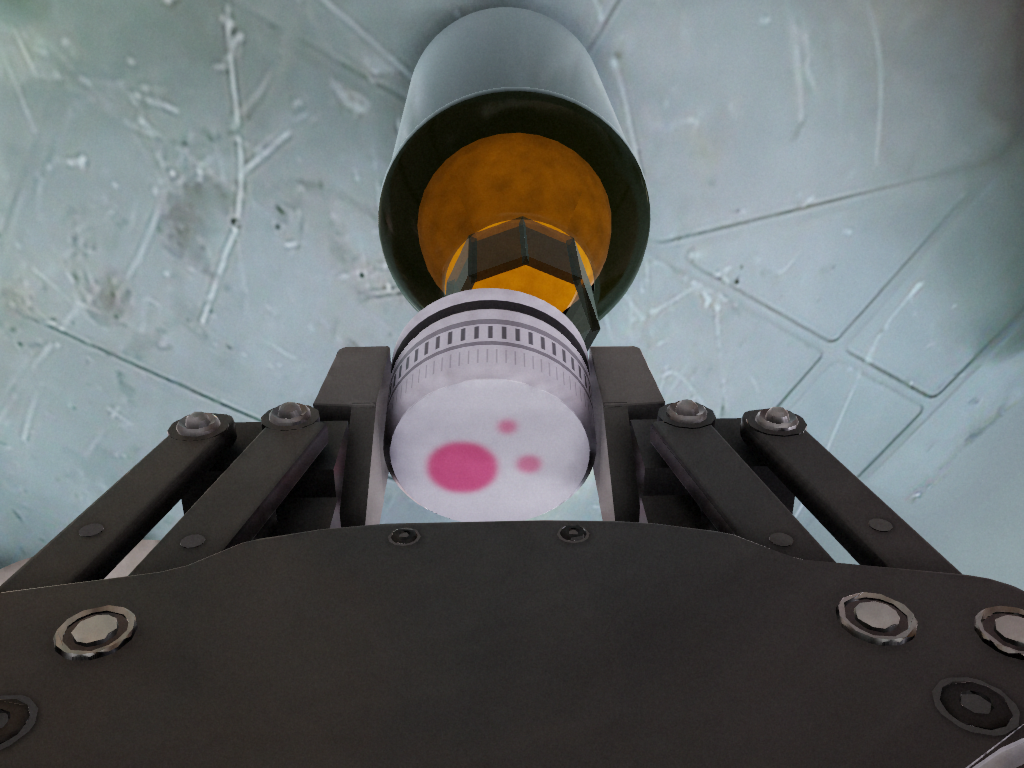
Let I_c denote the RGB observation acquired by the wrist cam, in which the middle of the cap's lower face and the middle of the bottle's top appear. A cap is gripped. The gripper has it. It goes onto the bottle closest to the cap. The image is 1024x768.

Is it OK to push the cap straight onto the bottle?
No. Tilt the cap's tail end 7 degrees toward the viewer, pivoting on its leading end. Shift the cap 5.0 mm to the right and 3.3 mm toward the viewer. Then guide it straight on.
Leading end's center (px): [490, 370]
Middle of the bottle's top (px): [522, 326]
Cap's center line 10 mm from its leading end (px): [490, 414]
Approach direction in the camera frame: [-0.03, -0.54, 0.84]
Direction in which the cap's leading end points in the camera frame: [-0.01, -0.63, 0.77]
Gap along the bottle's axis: 7.0 mm
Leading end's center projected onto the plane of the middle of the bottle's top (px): [490, 346]
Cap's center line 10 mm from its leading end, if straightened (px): [491, 408]
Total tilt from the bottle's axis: 7 degrees
